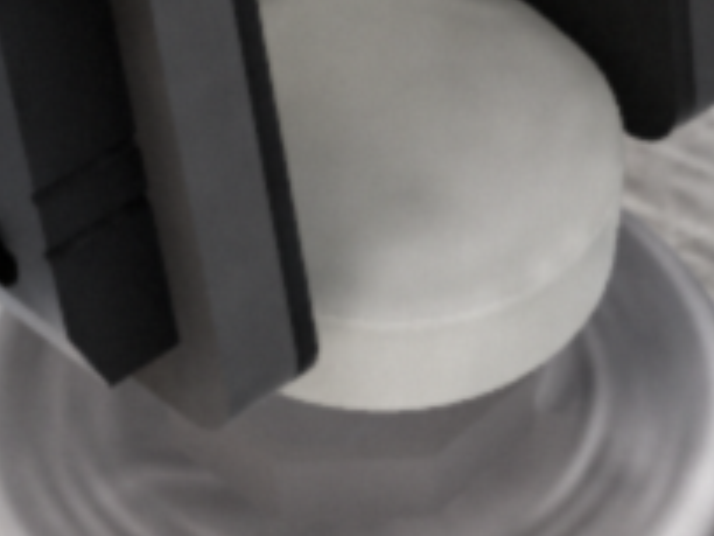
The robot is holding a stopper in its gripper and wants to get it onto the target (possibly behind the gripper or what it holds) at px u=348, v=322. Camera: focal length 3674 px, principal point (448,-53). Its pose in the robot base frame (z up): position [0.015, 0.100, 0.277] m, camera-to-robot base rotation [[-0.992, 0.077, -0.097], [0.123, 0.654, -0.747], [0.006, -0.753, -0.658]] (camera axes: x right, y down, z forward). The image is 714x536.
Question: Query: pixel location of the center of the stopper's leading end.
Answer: (375,219)

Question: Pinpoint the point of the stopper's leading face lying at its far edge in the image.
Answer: (373,45)

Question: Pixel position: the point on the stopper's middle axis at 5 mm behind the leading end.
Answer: (379,166)

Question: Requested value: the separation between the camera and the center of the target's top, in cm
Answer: 23.5 cm

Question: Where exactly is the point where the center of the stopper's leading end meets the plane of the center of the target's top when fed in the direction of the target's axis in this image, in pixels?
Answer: (376,298)

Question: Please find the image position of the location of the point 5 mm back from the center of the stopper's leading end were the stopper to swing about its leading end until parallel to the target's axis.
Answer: (375,162)

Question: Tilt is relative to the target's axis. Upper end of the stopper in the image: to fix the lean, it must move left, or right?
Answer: left

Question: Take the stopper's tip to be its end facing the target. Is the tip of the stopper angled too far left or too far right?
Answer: Too far left

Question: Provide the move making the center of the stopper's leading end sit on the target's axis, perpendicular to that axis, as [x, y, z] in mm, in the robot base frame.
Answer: [2.0, 1.8, 0.0]

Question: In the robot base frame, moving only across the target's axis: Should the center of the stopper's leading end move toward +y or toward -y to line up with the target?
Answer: +y

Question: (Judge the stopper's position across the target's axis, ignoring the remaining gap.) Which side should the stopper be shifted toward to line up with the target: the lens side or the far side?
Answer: the lens side

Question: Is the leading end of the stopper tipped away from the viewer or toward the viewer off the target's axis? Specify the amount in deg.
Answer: Away, 4°

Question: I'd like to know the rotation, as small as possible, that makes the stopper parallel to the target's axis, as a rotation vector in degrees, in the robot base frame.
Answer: [4, 2, 0]

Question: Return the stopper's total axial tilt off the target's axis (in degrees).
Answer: 4°
